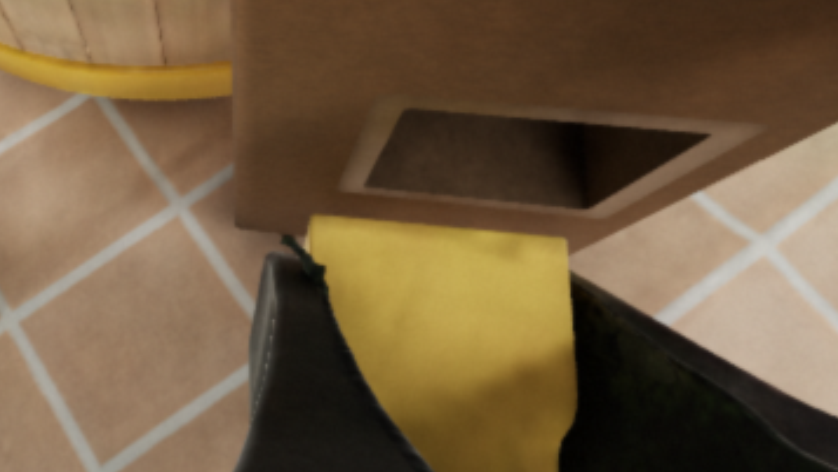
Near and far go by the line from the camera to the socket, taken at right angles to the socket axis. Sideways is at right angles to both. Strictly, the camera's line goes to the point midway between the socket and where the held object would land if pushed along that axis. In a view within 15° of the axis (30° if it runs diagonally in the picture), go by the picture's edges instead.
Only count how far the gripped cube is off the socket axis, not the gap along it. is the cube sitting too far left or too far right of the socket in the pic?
too far left

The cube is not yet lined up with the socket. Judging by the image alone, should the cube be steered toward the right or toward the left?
Toward the right

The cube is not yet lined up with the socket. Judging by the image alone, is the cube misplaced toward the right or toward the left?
Toward the left

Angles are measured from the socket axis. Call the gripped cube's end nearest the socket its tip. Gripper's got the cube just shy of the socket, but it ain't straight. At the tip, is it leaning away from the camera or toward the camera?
Toward

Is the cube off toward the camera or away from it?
away

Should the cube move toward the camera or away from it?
toward
